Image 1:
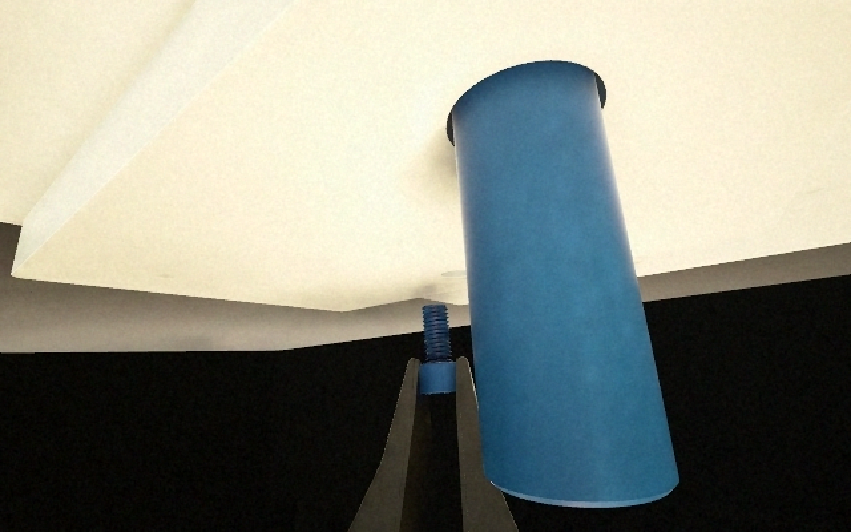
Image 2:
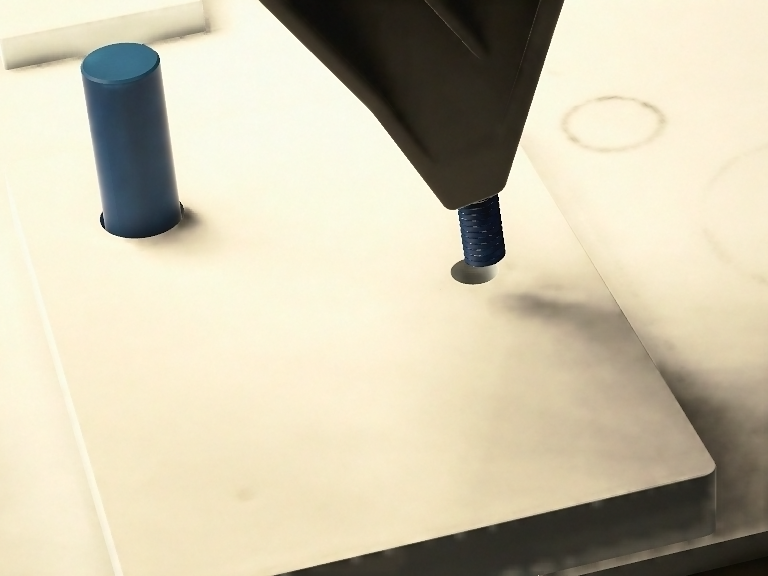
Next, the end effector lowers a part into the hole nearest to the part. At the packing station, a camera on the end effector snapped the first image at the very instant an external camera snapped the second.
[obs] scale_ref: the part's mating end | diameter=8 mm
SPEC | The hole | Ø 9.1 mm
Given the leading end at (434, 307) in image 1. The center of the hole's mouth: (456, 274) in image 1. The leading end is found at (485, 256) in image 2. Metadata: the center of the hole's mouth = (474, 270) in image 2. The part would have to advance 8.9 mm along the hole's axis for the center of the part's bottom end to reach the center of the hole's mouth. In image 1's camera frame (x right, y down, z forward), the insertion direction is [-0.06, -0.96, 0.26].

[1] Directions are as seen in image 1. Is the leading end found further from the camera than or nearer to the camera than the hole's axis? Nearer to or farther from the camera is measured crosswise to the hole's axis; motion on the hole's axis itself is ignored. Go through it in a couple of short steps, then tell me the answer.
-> Image 1: leading end at (434, 307), hole at (456, 274)
Image 2: leading end at (485, 256), hole at (474, 270)
Let g be the gap along the axis, d the offset away from image 1's camera, and s the offset to the right in image 1
s ≈ -7.3 mm
In image 1 it looks 9.6 mm out along the axis: 0.97 g + 0.23 d + 0.01 s = 9.6
In image 2 it looks 2.2 mm across the axis (right is positive): 0.95 d + 0.3 s = 2.2
Solving: g = 8.9 mm, d = 4.6 mm
So: further

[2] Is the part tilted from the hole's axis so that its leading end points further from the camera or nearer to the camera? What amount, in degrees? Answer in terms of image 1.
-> 4° further

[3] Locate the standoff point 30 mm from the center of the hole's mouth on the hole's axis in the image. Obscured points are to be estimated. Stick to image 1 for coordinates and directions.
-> (464, 377)

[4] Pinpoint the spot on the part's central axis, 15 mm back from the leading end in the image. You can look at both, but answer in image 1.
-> (438, 356)

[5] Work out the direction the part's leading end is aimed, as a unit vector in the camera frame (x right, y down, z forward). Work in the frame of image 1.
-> [-0.07, -0.94, 0.32]

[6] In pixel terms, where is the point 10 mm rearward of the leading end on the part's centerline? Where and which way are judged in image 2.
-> (479, 212)

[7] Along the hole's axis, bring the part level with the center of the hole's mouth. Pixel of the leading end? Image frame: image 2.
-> (487, 294)

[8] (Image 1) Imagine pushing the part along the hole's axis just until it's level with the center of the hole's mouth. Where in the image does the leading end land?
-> (433, 279)

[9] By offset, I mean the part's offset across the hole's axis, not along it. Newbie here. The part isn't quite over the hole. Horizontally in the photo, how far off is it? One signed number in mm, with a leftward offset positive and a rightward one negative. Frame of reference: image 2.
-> -2.2 mm
